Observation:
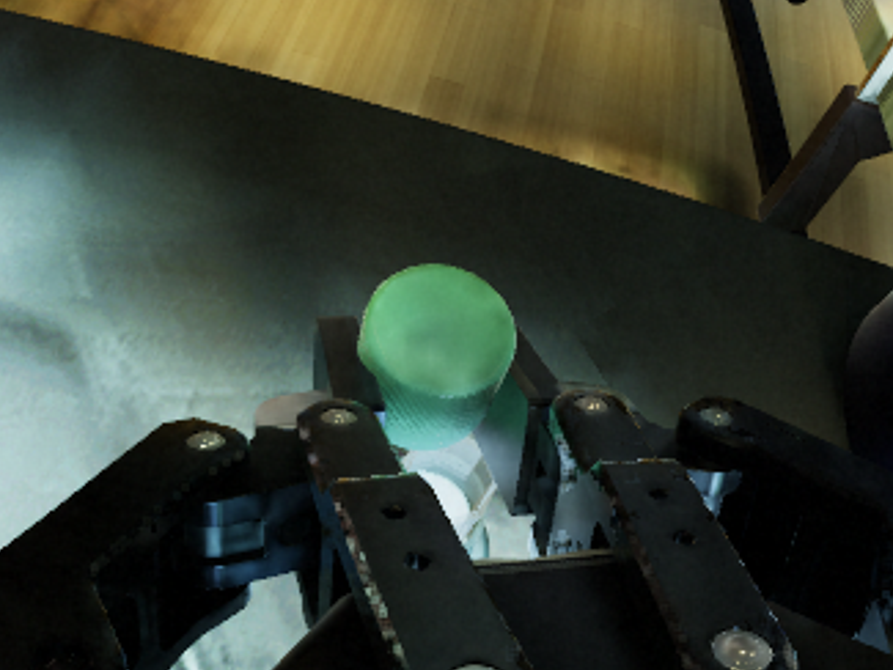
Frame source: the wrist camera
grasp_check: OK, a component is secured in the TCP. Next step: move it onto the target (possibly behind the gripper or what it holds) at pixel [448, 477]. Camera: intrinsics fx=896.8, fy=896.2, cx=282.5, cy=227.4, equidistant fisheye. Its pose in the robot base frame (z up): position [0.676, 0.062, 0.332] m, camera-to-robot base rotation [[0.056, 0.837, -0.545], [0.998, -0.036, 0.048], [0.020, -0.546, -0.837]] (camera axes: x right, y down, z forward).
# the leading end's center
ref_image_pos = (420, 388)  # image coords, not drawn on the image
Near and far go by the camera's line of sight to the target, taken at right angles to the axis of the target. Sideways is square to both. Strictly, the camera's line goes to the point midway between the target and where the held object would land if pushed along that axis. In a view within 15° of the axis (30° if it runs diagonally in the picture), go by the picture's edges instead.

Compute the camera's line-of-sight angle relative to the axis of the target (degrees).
20
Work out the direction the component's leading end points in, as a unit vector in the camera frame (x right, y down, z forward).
[-0.03, 0.58, 0.81]
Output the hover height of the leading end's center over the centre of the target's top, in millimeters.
21.7
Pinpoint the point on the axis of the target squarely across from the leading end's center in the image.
(471, 440)
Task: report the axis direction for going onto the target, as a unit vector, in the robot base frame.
[0.00, 0.00, -1.00]
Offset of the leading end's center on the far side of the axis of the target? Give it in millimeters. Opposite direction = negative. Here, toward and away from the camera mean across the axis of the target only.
4.9
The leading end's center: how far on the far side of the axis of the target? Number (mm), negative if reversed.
4.9
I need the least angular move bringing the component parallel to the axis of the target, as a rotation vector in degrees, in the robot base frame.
[0, 3, 0]
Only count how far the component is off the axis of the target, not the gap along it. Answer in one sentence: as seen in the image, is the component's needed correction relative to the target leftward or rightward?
Its needed correction is rightward.
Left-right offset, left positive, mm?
12.6 mm
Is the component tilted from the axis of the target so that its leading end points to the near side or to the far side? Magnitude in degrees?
2° to the near side
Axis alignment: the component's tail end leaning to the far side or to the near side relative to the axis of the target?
Far side
